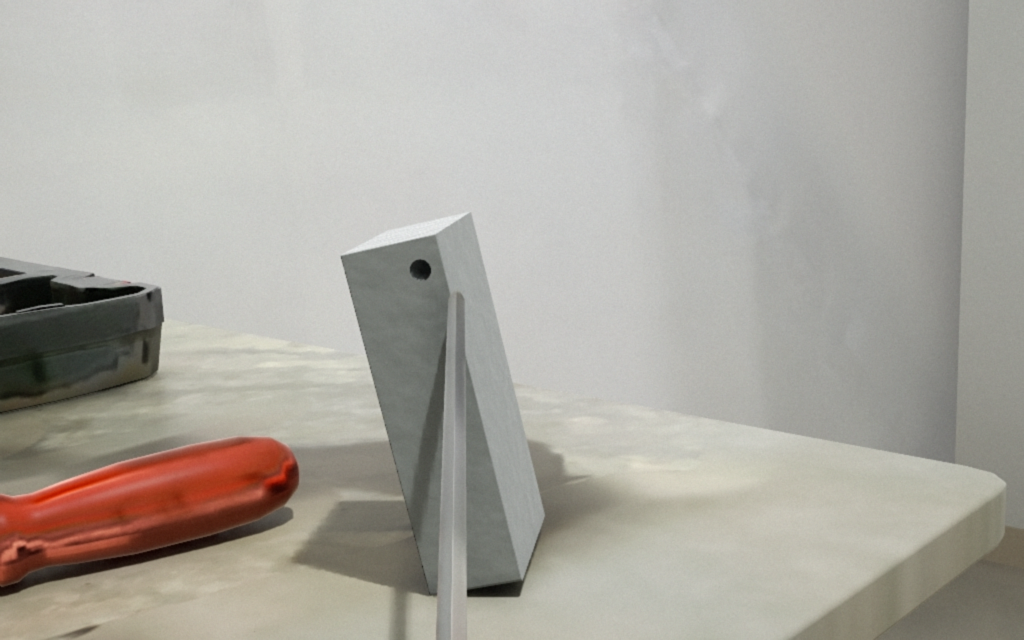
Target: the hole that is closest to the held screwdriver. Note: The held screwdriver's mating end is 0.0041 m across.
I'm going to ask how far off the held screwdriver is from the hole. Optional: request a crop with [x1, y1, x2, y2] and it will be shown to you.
[360, 200, 520, 360]
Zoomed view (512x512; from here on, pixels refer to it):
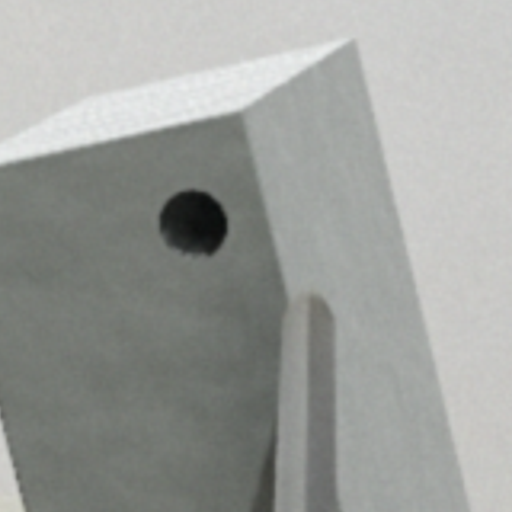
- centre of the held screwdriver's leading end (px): [309, 296]
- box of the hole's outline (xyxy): [159, 189, 227, 259]
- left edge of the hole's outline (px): [158, 223]
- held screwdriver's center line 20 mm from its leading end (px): [307, 384]
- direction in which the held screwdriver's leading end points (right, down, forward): [-0.04, -0.33, 0.94]
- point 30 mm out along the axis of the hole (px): [98, 294]
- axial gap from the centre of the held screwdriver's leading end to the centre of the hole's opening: 0.0016 m
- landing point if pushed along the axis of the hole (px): [313, 292]
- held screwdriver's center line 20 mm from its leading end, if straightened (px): [255, 346]
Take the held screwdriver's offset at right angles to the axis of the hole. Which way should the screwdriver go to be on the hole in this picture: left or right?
left
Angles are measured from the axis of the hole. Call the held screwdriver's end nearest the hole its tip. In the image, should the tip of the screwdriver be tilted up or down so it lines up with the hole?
down
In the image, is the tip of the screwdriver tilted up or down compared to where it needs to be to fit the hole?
up
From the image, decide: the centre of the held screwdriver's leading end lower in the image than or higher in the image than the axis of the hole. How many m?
0.0051 m lower
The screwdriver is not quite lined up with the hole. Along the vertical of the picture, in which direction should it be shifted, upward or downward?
Upward
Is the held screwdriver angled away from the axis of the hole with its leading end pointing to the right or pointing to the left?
left
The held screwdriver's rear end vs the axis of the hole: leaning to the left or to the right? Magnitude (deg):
11° right
